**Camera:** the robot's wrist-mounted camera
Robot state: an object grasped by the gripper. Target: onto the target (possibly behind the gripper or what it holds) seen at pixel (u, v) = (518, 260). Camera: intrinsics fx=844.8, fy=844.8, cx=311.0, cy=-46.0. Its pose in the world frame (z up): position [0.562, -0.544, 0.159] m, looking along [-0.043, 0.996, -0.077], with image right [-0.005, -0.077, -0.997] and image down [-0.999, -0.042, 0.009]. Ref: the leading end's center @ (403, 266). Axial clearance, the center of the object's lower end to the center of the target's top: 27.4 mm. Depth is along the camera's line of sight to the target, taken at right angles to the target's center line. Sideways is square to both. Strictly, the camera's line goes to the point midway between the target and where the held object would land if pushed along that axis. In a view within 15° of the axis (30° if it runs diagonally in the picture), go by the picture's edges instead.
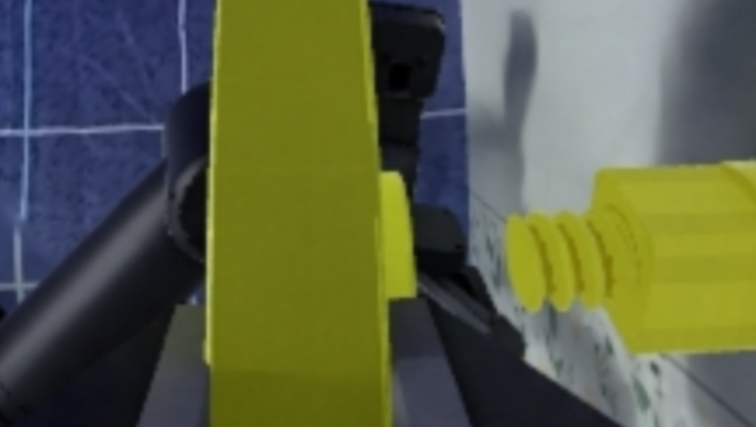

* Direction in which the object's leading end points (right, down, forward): [1.00, -0.02, 0.02]
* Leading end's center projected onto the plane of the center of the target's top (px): (522, 261)
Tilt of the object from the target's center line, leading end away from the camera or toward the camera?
Toward
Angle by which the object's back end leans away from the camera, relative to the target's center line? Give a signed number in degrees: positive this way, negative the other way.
+3.5
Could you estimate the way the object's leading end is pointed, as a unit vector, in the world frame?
[0.01, -0.06, -1.00]
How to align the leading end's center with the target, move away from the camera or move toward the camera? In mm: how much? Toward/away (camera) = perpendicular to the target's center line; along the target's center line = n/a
Can't tell exactly from this view: probably between 7 mm toward and 5 mm away. A closer look or another angle would help.
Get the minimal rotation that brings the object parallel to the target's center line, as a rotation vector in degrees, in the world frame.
[3, 1, 0]
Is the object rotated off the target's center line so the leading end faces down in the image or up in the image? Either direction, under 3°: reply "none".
none
